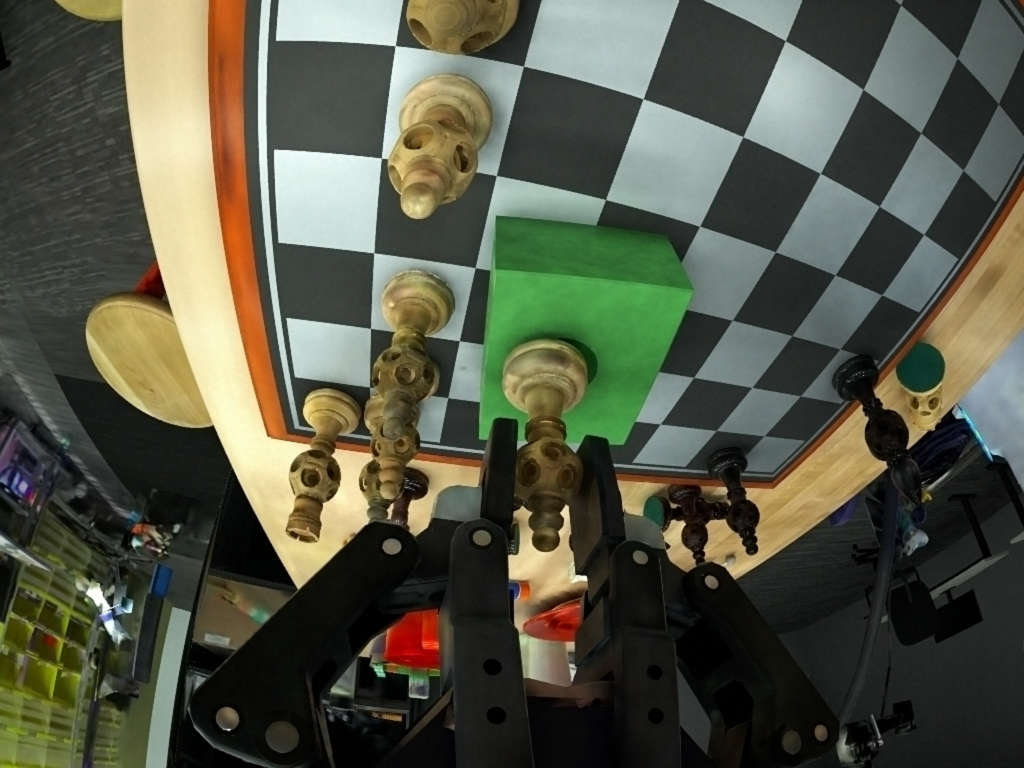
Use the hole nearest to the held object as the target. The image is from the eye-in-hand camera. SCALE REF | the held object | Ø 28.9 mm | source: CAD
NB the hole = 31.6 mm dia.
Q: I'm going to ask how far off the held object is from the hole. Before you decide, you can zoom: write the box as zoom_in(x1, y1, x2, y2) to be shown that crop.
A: zoom_in(360, 240, 740, 620)
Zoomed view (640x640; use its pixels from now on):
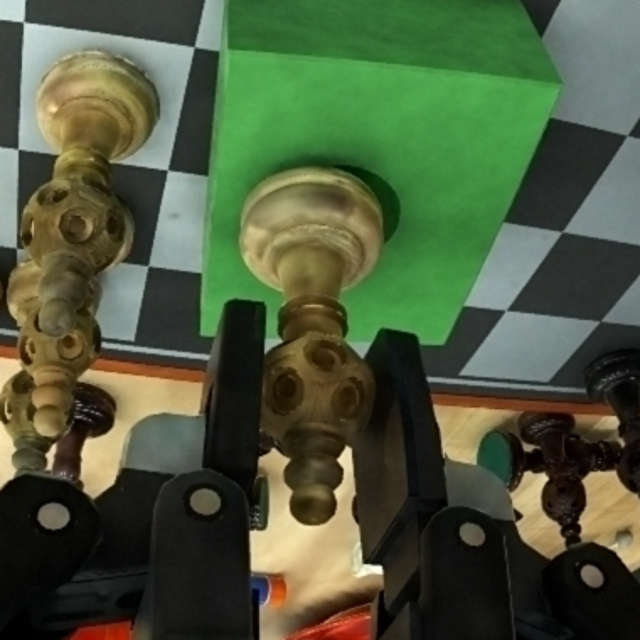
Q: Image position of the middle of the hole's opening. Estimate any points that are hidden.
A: (327, 219)
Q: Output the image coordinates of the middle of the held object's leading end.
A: (311, 216)
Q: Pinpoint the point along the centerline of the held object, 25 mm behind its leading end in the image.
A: (314, 310)
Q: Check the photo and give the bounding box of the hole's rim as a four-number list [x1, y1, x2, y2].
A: [253, 164, 400, 266]
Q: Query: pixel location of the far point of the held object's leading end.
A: (317, 264)
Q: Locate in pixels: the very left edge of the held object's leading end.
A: (241, 221)
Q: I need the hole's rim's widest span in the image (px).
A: 147
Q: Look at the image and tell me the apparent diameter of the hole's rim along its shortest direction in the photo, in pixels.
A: 101
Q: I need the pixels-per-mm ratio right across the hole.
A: 4.7
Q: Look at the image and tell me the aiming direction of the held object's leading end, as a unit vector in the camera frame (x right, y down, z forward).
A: [0.03, -0.71, 0.70]
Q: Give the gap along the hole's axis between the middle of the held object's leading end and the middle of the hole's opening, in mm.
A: 4.6
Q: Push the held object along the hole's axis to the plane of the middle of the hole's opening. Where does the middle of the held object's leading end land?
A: (310, 200)
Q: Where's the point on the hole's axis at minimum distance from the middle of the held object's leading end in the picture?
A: (329, 235)
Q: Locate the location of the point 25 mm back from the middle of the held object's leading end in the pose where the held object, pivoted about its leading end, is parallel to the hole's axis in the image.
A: (320, 313)
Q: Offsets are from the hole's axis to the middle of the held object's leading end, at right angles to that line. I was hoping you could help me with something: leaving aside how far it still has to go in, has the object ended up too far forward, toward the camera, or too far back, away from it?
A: forward
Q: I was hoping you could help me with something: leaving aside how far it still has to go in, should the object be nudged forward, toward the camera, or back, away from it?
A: back
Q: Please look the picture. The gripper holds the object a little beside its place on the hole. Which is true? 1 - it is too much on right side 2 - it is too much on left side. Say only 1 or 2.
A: 2
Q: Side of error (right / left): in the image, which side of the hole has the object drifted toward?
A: Left
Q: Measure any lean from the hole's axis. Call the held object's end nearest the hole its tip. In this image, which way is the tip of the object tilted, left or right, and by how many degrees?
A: Right, 3 degrees
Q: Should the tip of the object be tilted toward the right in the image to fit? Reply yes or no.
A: no
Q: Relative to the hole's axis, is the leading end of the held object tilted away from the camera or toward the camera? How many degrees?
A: 3 degrees away
